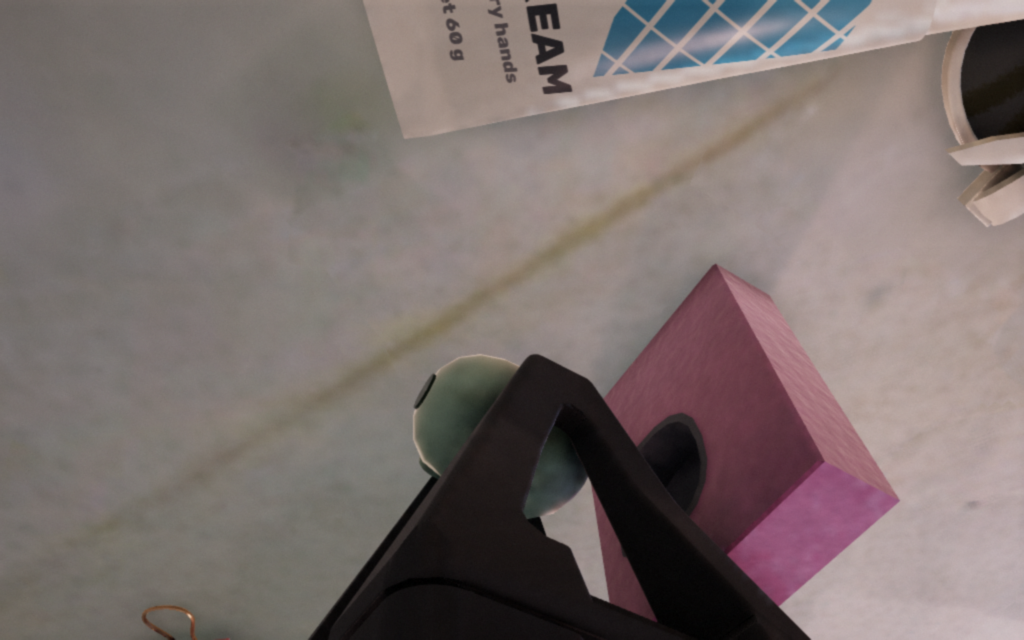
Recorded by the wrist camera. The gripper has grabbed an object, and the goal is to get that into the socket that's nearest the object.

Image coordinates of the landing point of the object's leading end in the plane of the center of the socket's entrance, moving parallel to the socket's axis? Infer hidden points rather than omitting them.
[660, 516]
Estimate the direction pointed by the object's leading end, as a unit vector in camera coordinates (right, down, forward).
[0.85, 0.51, 0.16]
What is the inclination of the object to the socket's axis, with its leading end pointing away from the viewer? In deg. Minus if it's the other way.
-6
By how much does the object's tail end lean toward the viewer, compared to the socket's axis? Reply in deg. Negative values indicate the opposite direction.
-6
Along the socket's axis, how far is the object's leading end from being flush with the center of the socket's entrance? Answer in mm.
20.0 mm
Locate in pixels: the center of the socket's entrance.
[656, 484]
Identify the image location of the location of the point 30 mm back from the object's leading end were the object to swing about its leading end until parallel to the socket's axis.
[448, 418]
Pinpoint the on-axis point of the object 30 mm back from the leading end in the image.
[450, 406]
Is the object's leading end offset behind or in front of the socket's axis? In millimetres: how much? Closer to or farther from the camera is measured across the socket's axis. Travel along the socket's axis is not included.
In front, 6.3 mm
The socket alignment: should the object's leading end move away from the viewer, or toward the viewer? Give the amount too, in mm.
Away, 6.3 mm
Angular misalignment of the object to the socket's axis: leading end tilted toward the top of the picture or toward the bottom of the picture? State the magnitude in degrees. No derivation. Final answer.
Down, 4°
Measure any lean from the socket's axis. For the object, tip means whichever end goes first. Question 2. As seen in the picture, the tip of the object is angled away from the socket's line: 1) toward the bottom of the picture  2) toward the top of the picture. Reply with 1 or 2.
1
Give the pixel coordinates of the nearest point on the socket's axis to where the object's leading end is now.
[579, 448]
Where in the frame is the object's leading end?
[580, 479]
